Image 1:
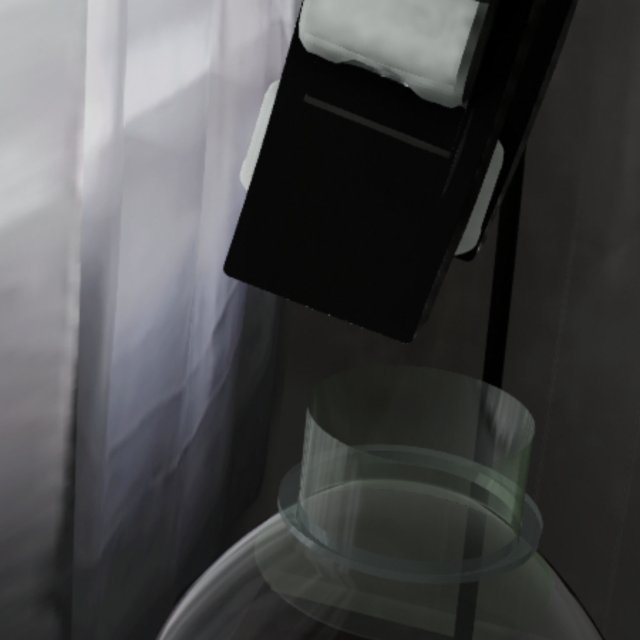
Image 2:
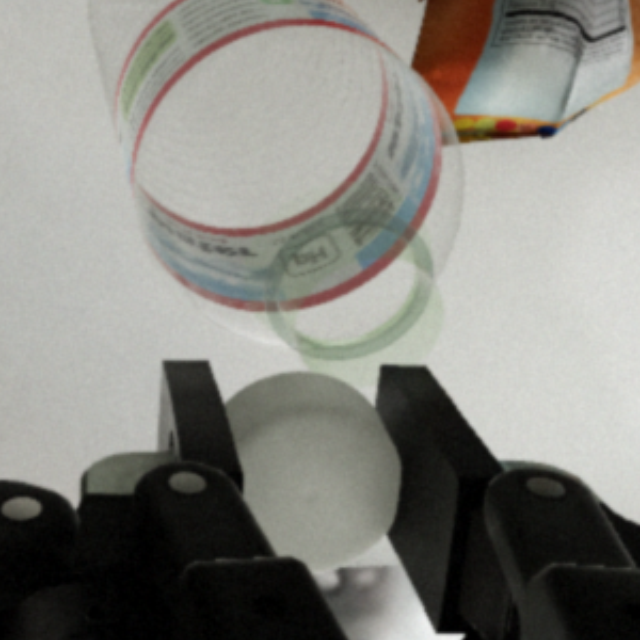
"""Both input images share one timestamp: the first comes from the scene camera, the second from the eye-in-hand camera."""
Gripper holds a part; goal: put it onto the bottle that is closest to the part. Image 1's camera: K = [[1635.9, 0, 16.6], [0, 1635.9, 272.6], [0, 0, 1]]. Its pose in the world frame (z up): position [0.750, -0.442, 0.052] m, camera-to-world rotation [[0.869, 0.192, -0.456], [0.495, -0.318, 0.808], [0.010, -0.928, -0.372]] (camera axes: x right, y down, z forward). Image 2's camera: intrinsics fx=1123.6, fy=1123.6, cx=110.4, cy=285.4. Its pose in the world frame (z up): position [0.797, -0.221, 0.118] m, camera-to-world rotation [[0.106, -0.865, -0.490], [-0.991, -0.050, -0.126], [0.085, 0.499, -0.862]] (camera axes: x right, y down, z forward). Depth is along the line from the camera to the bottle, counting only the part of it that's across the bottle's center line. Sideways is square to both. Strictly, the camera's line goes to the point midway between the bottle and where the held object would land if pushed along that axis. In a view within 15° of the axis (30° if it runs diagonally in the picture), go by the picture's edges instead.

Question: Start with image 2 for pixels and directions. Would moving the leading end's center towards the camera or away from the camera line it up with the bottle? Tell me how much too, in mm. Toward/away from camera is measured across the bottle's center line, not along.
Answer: Towards, 4.2 mm
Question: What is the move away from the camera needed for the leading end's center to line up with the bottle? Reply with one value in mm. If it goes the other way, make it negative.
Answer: -4.2
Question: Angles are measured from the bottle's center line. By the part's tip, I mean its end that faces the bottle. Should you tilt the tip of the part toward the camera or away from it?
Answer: toward
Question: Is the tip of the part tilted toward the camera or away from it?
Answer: away
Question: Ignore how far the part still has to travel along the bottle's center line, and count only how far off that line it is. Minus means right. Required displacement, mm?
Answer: -18.4 mm
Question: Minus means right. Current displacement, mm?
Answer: 18.4 mm
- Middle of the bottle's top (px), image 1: (408, 502)
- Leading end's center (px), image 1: (357, 204)
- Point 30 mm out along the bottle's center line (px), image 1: (437, 247)
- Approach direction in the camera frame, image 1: [-0.01, 0.93, 0.37]
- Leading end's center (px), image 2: (293, 457)
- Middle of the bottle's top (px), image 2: (350, 289)
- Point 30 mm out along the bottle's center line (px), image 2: (406, 396)
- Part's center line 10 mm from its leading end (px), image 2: (307, 491)
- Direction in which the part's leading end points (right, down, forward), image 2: [-0.03, -0.33, 0.94]
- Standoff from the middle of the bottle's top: 28.2 mm
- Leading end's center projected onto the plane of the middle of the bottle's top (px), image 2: (256, 352)
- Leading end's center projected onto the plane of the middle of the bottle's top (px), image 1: (337, 425)
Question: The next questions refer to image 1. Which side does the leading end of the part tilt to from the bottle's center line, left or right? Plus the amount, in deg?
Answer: Left, 11°
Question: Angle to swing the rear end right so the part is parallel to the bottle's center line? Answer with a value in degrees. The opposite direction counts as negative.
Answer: -11
